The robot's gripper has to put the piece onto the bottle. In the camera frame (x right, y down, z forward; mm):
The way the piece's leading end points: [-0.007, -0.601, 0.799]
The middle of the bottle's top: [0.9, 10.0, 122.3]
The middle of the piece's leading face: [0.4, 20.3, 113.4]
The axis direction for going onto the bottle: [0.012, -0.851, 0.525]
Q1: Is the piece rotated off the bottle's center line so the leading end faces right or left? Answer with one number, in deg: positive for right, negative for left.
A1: -1
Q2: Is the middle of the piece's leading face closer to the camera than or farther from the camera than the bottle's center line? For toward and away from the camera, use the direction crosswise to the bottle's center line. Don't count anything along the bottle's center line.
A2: Closer
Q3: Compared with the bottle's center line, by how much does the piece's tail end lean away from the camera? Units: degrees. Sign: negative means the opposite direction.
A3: -21
